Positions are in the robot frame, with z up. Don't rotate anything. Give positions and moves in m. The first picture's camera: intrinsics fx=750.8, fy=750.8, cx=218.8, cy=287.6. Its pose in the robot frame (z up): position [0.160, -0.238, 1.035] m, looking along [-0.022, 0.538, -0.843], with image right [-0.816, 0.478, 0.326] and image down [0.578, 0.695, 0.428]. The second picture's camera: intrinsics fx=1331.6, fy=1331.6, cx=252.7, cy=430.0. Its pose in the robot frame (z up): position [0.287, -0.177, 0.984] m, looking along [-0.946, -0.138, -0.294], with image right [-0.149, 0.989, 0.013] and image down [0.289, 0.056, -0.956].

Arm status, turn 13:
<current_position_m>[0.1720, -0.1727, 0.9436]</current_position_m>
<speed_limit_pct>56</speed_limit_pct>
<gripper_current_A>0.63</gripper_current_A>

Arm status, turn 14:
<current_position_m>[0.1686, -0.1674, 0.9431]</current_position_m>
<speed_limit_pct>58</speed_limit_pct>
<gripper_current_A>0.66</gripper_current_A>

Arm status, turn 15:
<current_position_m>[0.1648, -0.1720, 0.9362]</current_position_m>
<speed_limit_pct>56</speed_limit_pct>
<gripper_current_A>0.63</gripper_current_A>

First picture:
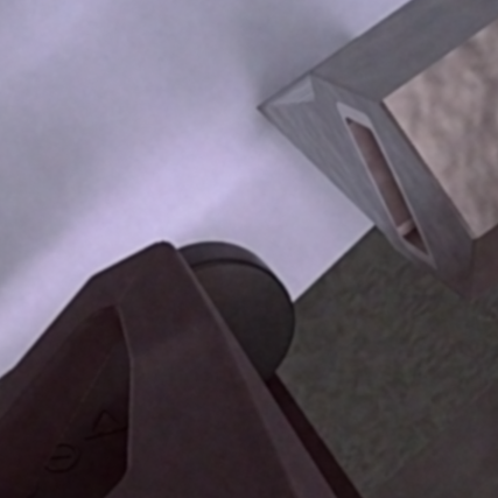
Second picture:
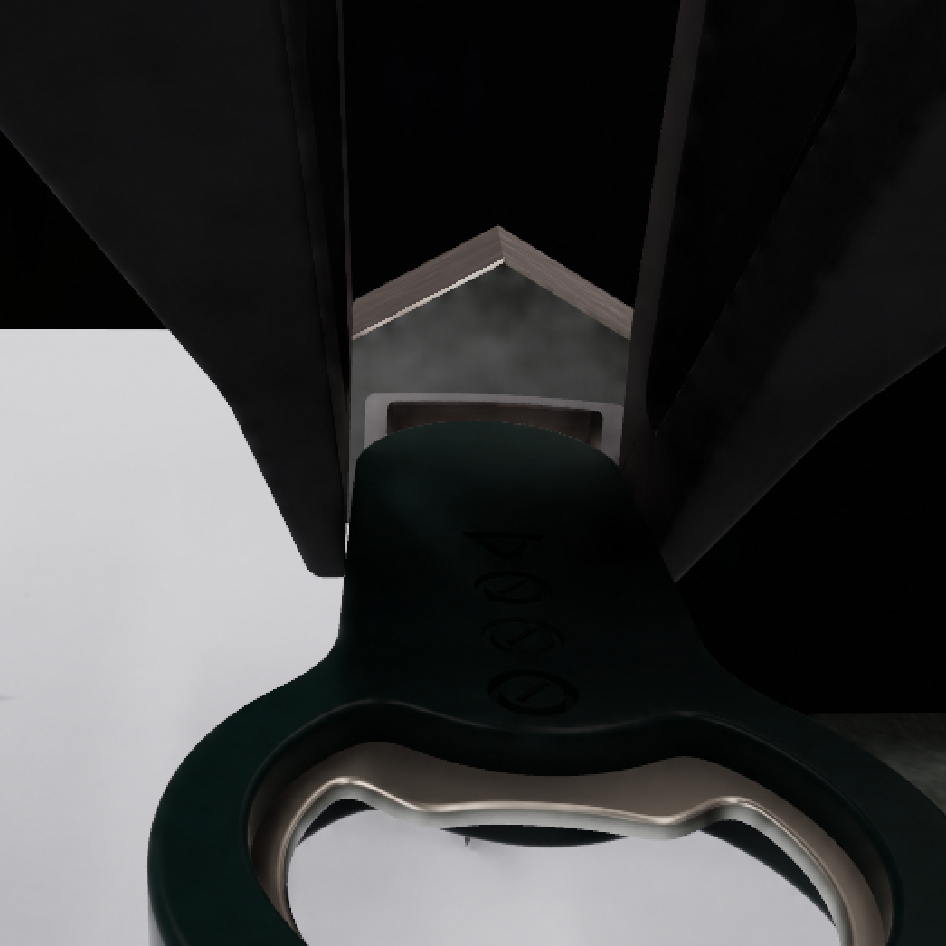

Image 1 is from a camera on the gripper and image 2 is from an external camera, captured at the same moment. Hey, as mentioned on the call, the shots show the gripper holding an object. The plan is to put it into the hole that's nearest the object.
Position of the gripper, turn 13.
[0.1720, -0.1727, 0.9436]

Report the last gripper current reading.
0.63 A

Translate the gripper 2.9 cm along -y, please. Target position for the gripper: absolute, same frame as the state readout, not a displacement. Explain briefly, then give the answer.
Now at [0.1648, -0.1720, 0.9362]
Move by [0.0000, -0.0290, 0.0000]
x: 0.1648 + 0.0000 = 0.1648
y: -0.1720 - 0.0290 = -0.2010
z: 0.9362 + 0.0000 = 0.9362
Final answer: [0.1648, -0.2010, 0.9362]

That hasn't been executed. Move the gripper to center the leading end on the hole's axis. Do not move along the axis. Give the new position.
[0.1648, -0.1698, 0.9310]
